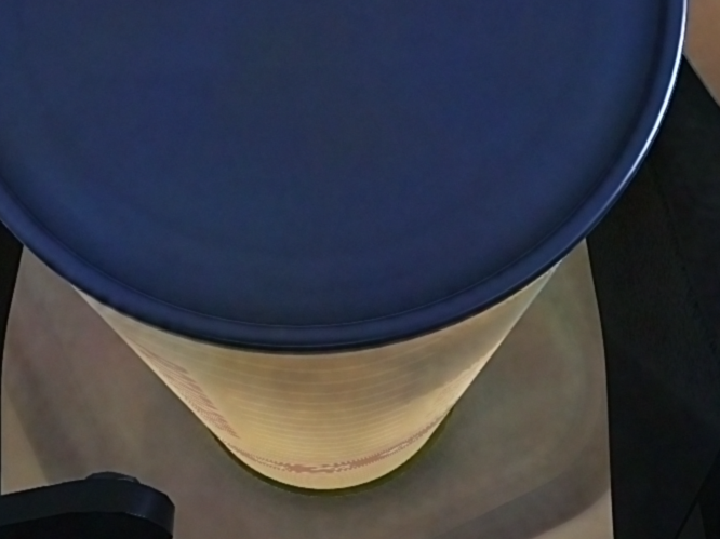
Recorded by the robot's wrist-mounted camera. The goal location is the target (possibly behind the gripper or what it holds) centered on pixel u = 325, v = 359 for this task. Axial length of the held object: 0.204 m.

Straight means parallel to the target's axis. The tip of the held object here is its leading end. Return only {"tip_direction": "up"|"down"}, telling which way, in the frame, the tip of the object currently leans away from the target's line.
{"tip_direction": "down"}

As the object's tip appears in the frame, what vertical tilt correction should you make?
Tip tilted up

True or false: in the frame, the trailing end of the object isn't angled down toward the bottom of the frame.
True
